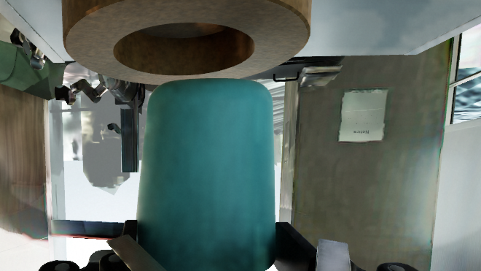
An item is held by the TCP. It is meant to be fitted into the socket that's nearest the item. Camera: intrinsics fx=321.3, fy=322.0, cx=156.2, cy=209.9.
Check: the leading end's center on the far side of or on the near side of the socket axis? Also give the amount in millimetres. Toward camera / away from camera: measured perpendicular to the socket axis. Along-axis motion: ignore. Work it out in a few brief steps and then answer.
Leading end at (209, 82), socket at (182, 54)
Gap along the axis ≈ 14.3 mm
Pushed straight in, it lands at (210, 50)
Its miss has a component of 2.8 px to the near side
Scale that way ≈ 0.78 px/mm
Offset = 2.8 / 0.78 = 3.6 mm
Answer: near side, 3.6 mm
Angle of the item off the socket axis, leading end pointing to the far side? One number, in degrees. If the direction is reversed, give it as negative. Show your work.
If it were straight, the item would be seen about 75° from end-on
It's seen about 85° from end-on
Its tail end leans 85 - 75 = 10° to the far side, so its leading end points to the near side
Answer: -10
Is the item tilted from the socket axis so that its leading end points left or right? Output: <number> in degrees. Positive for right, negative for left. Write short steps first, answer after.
Leading end at (209, 82)
50 mm back along its center line: (205, 186)
If it were straight, that would be at (207, 188)
The difference has a component of 2.3 px left
At about 2.0 px/mm, that's 2.3 / 2.0 = 1.2 mm
Its tail end leans asin(1.2 / 50) = 1° that way, so its leading end points right
Answer: 1
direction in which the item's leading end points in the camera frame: [0.00, -0.96, -0.28]
